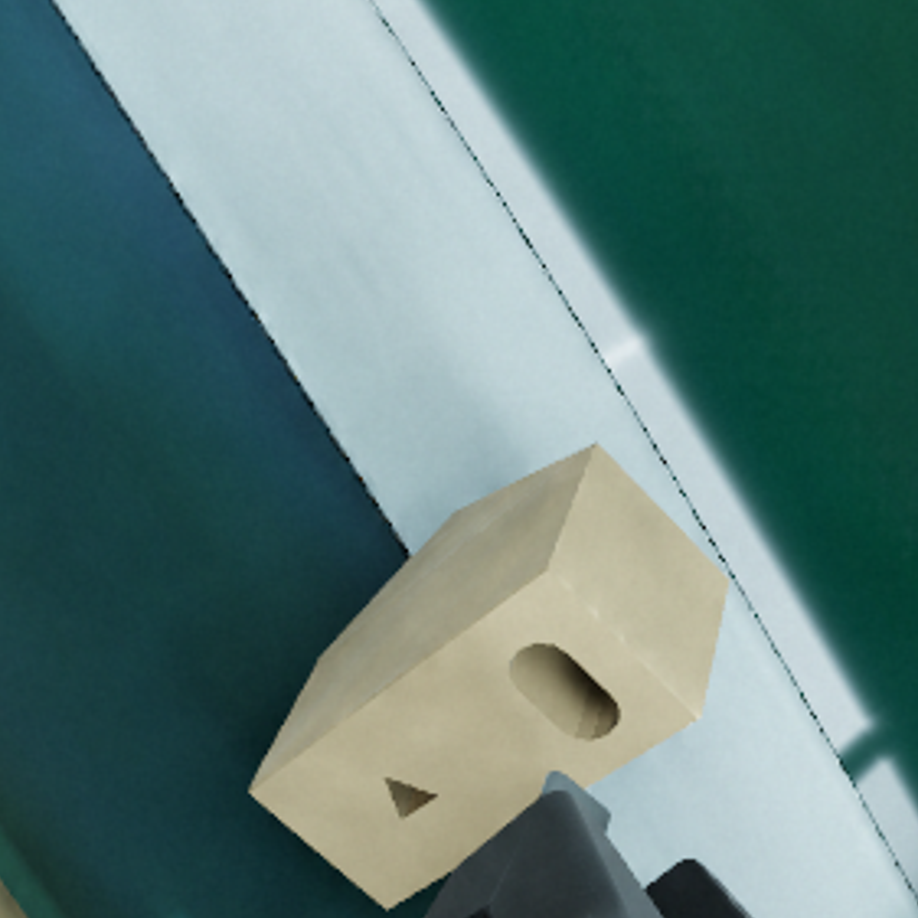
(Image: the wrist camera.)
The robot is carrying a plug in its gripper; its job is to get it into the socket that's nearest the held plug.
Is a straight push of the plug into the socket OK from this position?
No. Tilt the plug's tail end 8.5° toward the camera, pivoting on its leading end. Move the plug 4.5 mm left and 3.7 mm toward the camera. Then slide it straight in.
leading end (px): [579, 796]
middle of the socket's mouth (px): [564, 692]
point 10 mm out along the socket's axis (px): [543, 754]
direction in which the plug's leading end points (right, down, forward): [0.24, -0.73, 0.64]
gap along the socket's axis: 10.1 mm
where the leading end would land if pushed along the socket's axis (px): [597, 732]
